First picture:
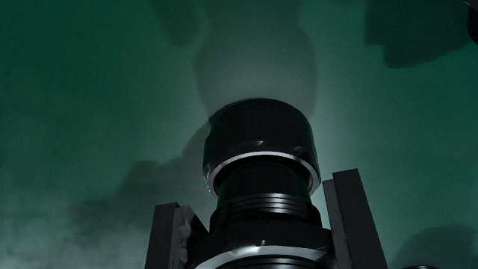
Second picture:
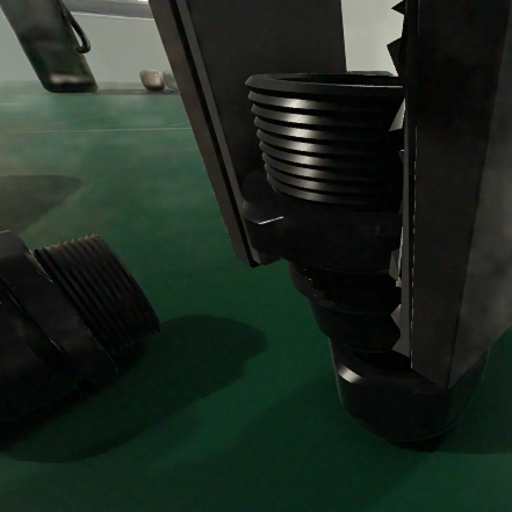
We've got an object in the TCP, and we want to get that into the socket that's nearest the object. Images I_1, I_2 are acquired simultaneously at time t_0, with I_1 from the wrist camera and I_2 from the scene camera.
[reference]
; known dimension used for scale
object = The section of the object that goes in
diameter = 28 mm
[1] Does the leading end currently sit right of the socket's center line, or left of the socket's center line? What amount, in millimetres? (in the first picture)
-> 0 mm
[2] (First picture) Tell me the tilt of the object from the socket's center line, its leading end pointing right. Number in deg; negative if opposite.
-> -1
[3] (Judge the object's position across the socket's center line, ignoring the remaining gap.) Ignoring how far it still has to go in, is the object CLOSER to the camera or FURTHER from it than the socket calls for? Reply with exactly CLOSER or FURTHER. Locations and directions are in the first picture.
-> CLOSER
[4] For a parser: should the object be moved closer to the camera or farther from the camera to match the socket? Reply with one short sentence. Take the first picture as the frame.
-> It should be moved farther from the camera.
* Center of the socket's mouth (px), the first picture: [262, 185]
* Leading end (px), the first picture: [262, 180]
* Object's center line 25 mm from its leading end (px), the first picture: [267, 255]
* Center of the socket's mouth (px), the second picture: [408, 321]
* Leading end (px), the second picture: [378, 322]
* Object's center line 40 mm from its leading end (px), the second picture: [367, 122]
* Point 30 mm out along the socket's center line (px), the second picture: [410, 200]
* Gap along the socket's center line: 4 mm
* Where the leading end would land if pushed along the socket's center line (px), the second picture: [379, 334]
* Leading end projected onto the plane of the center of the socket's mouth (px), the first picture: [261, 170]
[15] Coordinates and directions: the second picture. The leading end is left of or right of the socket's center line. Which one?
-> Left
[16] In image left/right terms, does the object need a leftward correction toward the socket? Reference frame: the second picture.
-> No
